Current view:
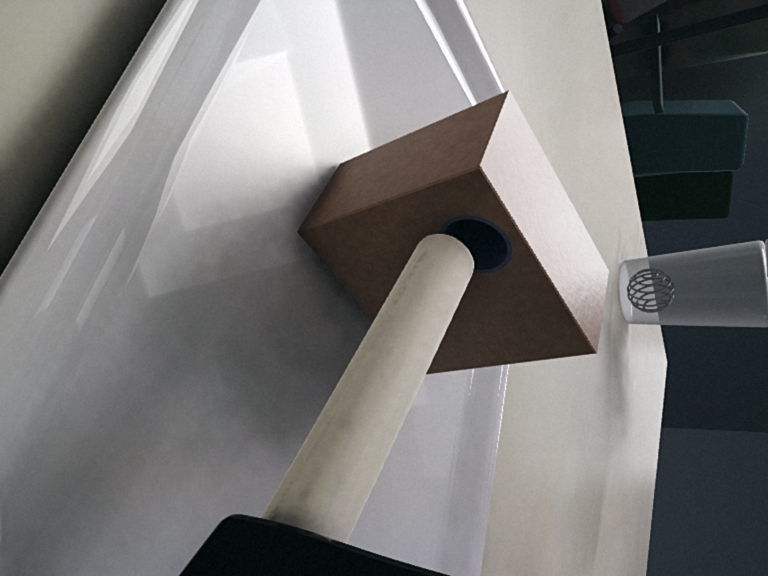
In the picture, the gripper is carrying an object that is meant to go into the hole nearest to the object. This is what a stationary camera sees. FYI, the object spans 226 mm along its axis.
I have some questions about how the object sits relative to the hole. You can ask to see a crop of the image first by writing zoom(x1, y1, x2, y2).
zoom(310, 140, 620, 450)
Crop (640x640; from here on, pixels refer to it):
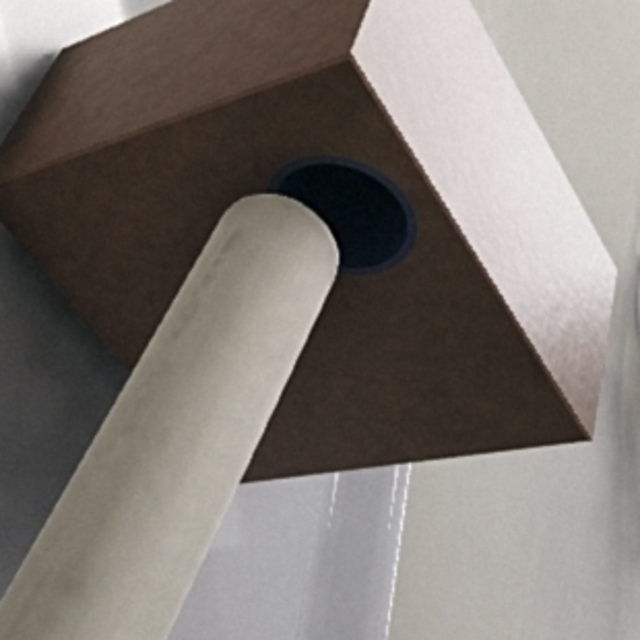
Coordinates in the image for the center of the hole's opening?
(339, 217)
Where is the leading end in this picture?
(285, 233)
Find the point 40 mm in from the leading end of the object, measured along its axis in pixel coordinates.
(141, 510)
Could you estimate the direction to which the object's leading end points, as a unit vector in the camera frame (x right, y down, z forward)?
[0.40, -0.68, 0.62]
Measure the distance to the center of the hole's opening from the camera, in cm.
14.7 cm
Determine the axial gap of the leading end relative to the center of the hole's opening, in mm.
6.0 mm
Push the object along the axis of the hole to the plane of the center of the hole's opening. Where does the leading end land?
(298, 198)
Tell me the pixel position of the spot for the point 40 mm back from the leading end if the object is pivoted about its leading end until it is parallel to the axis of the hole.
(172, 526)
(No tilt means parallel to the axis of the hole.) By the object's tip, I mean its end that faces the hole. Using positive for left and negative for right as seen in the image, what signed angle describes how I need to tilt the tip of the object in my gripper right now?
4.5°
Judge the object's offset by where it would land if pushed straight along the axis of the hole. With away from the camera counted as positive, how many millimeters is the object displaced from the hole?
-0.6 mm
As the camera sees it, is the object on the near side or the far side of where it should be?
the near side
